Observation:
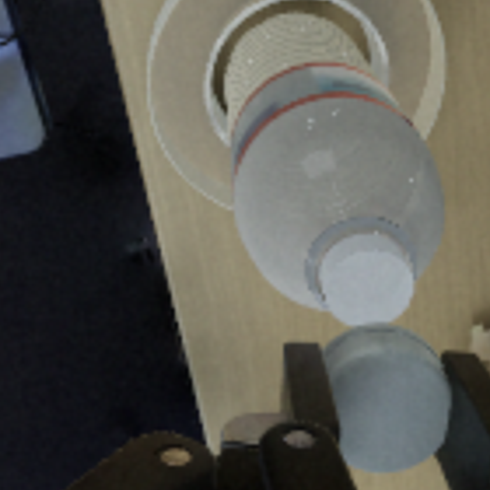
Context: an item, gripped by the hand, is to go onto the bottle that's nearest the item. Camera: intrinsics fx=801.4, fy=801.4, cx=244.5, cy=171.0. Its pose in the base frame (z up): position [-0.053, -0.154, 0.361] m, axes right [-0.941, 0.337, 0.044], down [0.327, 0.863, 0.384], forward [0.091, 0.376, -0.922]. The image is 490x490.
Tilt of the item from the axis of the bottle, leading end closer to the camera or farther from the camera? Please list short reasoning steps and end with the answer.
If it were straight, the item would be seen about 39° from end-on
It's seen about 29° from end-on
Its rear end leans 39 - 29 = 10° closer to the camera, so its leading end points farther from the camera
=> Farther
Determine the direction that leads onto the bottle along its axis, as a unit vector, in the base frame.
[0.00, 0.00, -1.00]
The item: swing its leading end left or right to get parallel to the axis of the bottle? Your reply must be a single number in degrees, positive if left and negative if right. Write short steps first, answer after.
Leading end at (376, 385)
10 mm back along its center line: (384, 410)
If it were straight, that would be at (386, 417)
The difference has a component of 0.0 px right
At about 5.13 px/mm, that's 0.0 / 5.13 = 0.0 mm
Its rear end leans asin(0.0 / 10) = 0° that way
=> 0
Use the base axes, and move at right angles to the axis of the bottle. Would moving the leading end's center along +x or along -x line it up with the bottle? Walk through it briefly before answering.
Move right ≈ 5.2 mm, along [-1.00, 0.01, 0.00]
Move farther from the camera ≈ -0.4 mm, along [0.01, 1.00, 0.00]
x: 5.2 × -1.0 + -0.4 × 0.01 = -5.2 mm
=> -x
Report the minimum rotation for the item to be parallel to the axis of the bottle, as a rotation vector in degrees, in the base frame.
[-10, 0, 0]
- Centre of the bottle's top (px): (369, 290)
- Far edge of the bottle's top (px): (381, 326)
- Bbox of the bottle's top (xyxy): [324, 250, 413, 328]
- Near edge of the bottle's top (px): (356, 252)
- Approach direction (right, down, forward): [-0.04, -0.38, 0.92]
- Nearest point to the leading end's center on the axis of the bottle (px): (400, 376)
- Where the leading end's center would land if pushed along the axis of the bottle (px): (349, 298)
